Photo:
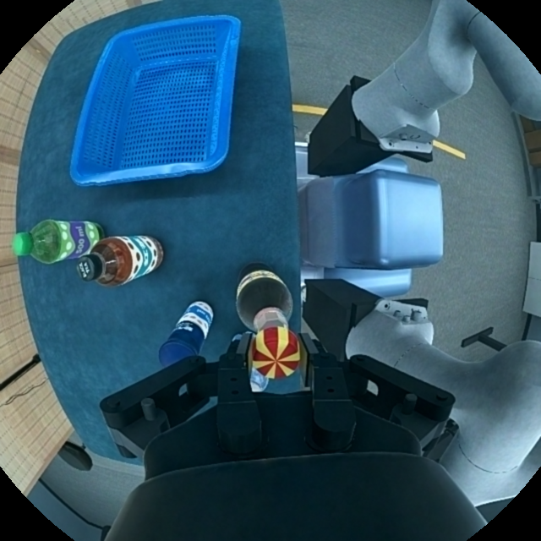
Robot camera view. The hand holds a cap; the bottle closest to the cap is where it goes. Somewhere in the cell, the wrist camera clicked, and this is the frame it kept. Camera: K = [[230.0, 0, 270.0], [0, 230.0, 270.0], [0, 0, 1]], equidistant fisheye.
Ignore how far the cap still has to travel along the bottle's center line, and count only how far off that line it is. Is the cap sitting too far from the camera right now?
No
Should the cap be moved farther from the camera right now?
Yes
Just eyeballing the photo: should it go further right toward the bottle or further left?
It should go further right.
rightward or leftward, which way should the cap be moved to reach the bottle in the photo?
rightward
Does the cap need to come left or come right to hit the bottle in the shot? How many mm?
Right, 1.9 mm
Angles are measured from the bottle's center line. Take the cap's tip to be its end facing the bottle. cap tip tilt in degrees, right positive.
7
